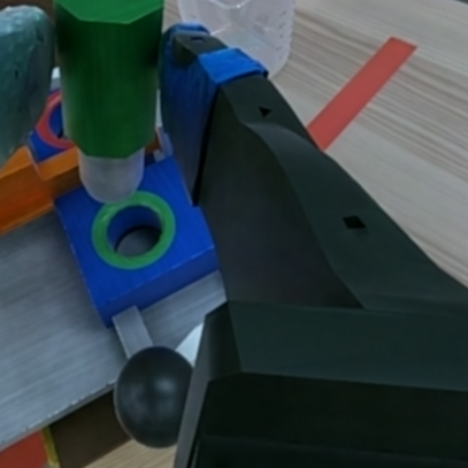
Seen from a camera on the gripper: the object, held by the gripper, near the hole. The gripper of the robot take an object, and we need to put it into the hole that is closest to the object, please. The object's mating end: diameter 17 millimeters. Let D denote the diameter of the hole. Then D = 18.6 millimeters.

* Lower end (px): (111, 182)
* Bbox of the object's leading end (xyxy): [84, 160, 138, 205]
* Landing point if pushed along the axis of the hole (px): (132, 239)
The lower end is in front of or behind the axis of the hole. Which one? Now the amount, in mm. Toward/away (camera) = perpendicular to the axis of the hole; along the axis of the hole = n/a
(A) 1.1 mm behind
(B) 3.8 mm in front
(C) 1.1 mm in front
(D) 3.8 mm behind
B
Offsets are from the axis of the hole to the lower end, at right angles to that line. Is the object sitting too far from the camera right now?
No
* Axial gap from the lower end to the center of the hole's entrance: 32.2 mm
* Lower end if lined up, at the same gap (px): (112, 169)
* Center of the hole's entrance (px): (133, 227)
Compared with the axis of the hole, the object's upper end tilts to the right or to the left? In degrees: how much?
12° right
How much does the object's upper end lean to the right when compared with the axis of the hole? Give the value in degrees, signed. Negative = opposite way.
12
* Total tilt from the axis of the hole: 12°
